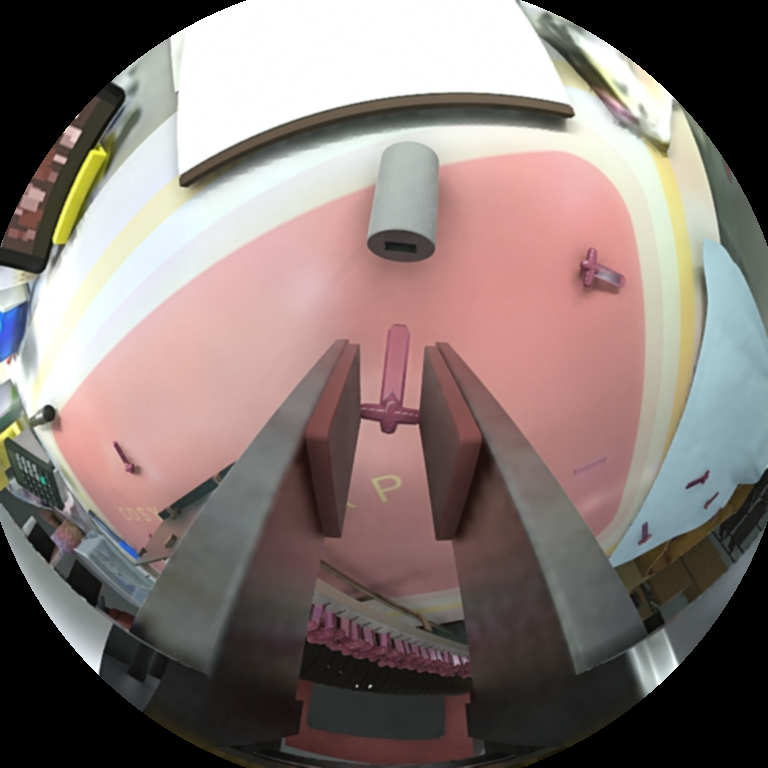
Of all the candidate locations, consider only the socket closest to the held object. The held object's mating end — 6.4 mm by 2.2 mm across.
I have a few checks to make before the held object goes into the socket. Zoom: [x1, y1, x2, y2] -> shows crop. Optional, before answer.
[300, 220, 560, 480]
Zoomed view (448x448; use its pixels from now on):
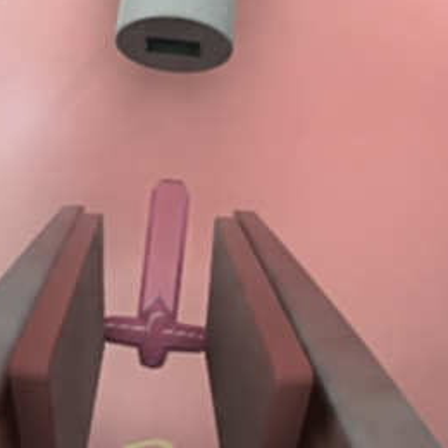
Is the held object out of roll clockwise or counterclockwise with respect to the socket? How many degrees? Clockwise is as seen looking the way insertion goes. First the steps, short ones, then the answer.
Across its leading end, its midline runs from x=155, y=179 to x=188, y=183
Matched to the socket, that would run from x=155, y=179 to x=188, y=183
So it's rolled about 0°
Final answer: 0°
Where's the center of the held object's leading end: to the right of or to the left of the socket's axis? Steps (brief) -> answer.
Leading end at x=172, y=181, socket at x=173, y=47
Gap along the axis ≈ 22.9 mm
Pushed straight in, it lands at x=184, y=60
Its miss has a component of 12.0 px right
Scale that way ≈ 5.76 px/mm
Offset = 12.0 / 5.76 = 2.1 mm
Final answer: Right
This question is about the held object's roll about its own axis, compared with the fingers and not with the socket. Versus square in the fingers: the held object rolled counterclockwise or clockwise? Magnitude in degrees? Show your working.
Across its leading end, its midline runs from x=155, y=179 to x=188, y=183
Square in the fingers, that would run from x=155, y=179 to x=188, y=183
So it's rolled about 0°
Final answer: 0°
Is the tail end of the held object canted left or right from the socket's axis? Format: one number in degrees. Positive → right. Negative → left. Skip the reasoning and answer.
0
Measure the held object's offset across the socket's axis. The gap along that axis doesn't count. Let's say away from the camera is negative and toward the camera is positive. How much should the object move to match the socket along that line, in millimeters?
+4.4 mm
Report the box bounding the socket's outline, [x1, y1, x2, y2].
[145, 36, 203, 57]
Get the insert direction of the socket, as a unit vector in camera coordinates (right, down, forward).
[0.11, -0.99, 0.02]
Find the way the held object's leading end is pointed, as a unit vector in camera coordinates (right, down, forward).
[0.11, -0.99, 0.01]
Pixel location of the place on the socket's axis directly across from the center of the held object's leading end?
x=159, y=173
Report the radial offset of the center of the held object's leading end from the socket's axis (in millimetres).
4.8 mm
